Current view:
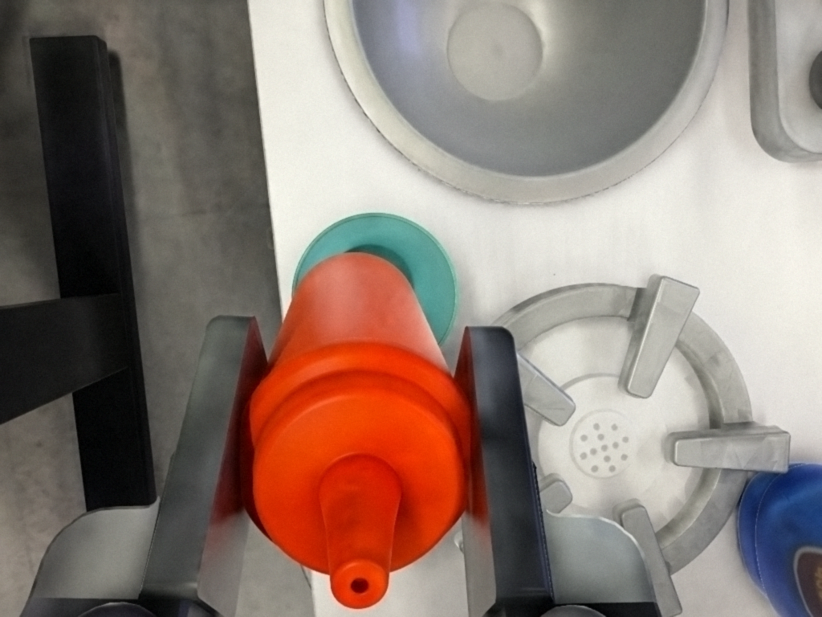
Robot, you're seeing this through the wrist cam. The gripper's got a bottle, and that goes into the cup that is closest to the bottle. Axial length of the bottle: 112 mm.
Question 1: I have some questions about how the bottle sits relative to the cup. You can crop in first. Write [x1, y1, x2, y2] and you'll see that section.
[130, 150, 580, 600]
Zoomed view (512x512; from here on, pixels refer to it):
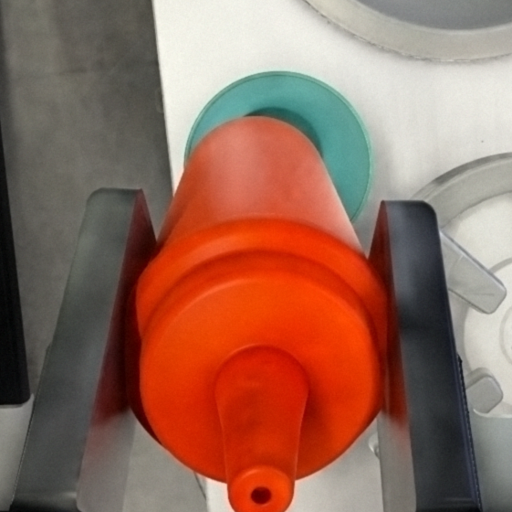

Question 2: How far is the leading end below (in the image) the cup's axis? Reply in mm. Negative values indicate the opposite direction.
4.3

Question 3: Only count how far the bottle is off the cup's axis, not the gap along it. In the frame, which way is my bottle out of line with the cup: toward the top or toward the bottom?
bottom

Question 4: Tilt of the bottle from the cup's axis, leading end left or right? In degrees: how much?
0 deg

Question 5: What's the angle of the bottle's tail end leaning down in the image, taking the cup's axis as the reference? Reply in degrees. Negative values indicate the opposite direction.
10

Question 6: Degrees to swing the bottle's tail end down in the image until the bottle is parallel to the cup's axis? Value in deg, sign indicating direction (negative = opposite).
-10
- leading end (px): [255, 186]
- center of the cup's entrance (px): [279, 166]
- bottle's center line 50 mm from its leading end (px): [257, 256]
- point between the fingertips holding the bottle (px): [266, 230]
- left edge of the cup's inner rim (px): [187, 167]
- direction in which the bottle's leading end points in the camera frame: [-0.10, -0.24, 0.97]
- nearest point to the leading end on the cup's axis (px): [280, 168]
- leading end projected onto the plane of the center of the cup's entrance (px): [255, 183]
